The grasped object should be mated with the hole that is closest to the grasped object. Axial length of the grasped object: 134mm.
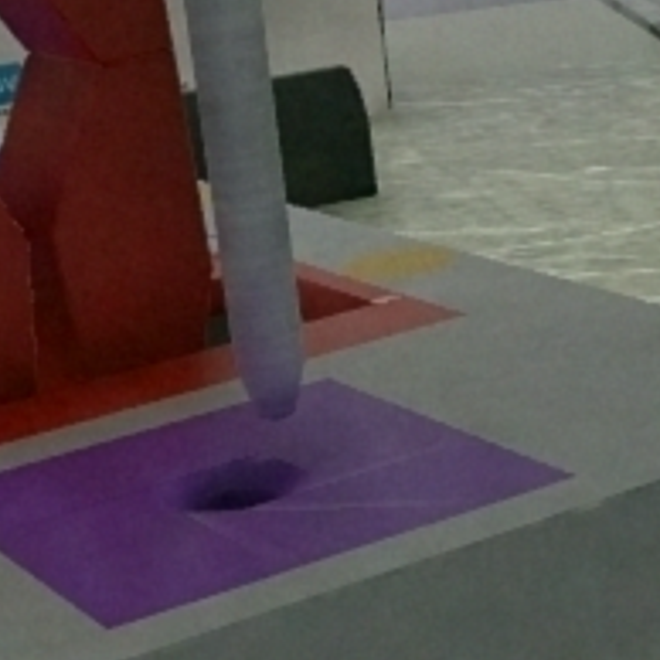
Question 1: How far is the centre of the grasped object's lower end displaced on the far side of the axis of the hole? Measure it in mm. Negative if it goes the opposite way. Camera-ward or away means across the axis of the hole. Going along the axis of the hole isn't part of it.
7
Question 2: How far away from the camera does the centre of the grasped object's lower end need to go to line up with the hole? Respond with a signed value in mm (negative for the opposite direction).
-7
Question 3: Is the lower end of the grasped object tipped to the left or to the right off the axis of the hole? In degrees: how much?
Left, 1.0°
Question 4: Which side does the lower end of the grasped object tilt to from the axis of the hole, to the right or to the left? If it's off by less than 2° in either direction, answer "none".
none
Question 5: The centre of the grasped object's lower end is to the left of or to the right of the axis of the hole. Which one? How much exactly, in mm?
Right, 4 mm
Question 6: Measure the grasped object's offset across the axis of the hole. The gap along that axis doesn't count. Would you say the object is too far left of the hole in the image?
No
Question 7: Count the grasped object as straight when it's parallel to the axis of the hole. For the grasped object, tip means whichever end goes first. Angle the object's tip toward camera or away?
toward
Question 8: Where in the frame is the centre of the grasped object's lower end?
[277, 415]
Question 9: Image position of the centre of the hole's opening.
[234, 485]
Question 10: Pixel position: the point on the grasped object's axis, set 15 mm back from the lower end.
[249, 208]
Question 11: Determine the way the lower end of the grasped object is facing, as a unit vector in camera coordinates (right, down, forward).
[0.09, 0.87, 0.48]
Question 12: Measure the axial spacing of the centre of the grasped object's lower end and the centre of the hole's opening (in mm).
3 mm
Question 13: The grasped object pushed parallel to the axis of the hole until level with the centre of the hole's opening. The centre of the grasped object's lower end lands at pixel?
[282, 448]
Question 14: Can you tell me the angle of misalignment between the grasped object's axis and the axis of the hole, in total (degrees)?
3.5°
